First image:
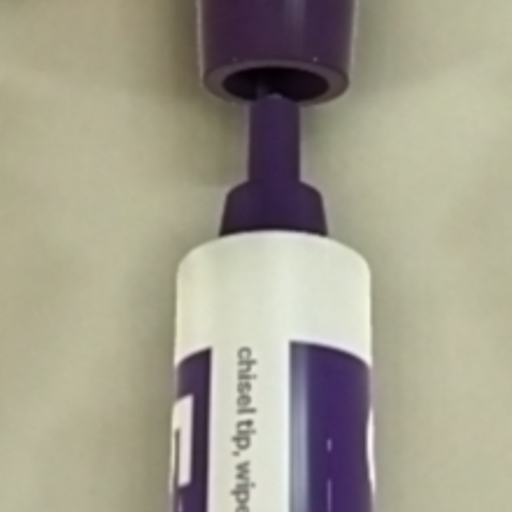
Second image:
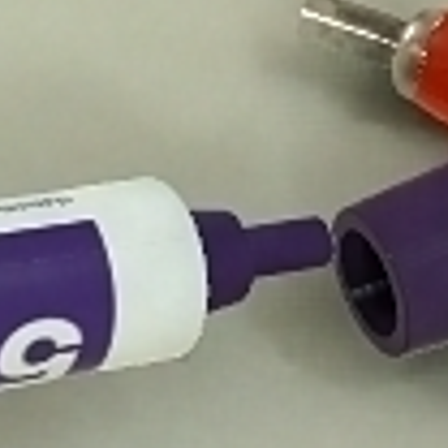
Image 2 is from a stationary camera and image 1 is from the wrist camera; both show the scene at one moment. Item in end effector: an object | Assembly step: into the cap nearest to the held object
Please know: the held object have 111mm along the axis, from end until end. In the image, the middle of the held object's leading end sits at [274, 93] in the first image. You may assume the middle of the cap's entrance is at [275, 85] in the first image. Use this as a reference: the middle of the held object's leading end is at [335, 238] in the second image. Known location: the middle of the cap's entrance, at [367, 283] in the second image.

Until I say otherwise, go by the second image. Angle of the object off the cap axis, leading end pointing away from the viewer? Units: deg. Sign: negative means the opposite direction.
11
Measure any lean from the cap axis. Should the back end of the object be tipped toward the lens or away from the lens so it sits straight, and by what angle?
Away from the lens, 11°
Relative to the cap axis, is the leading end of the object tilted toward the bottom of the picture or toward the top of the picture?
down
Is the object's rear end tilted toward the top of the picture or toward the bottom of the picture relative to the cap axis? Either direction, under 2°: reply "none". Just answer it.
up
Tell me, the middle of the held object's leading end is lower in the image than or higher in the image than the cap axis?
higher
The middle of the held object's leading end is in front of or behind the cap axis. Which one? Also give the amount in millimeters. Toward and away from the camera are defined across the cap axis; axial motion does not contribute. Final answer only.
in front, 5.8 mm
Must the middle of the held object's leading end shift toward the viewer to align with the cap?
no
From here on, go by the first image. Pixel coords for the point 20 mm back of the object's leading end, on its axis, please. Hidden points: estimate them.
[273, 280]
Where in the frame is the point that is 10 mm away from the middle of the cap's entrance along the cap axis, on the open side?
[273, 175]
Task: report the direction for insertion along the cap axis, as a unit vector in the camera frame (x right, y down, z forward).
[0.02, -1.00, -0.04]
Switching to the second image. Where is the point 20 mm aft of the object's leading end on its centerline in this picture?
[154, 268]
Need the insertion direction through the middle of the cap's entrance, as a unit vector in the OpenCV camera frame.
[0.92, -0.28, 0.27]
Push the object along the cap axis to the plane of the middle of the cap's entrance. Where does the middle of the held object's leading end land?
[370, 226]
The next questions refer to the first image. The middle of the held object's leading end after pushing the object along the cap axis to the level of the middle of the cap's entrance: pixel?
[275, 58]
